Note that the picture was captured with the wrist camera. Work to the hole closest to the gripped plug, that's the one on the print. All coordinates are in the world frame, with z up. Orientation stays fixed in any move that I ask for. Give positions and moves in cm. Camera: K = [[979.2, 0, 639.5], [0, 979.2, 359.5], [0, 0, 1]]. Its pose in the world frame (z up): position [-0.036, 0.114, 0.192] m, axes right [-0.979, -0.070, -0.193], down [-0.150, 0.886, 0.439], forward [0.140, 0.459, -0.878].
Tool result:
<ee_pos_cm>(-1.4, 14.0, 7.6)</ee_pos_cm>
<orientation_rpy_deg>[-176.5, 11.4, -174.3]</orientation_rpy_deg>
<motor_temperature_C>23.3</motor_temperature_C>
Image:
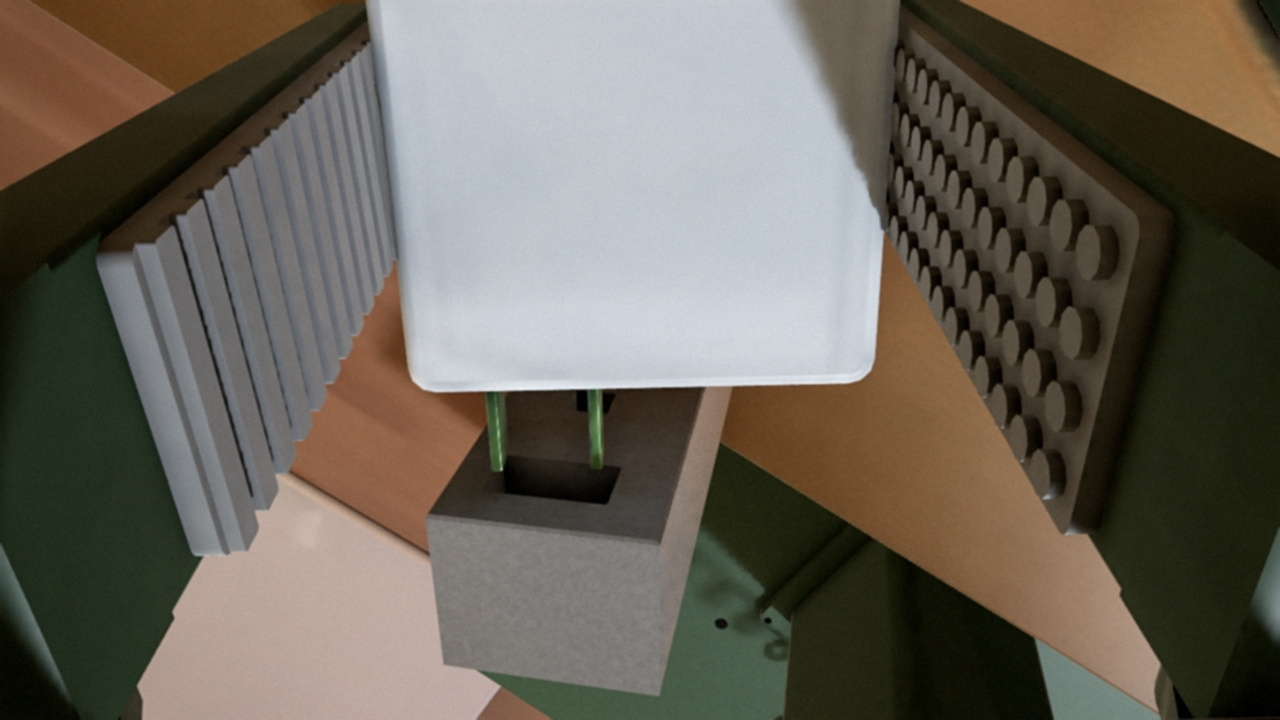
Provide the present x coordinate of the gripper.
-1.4 cm
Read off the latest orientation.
[-176.5, 11.4, -174.3]
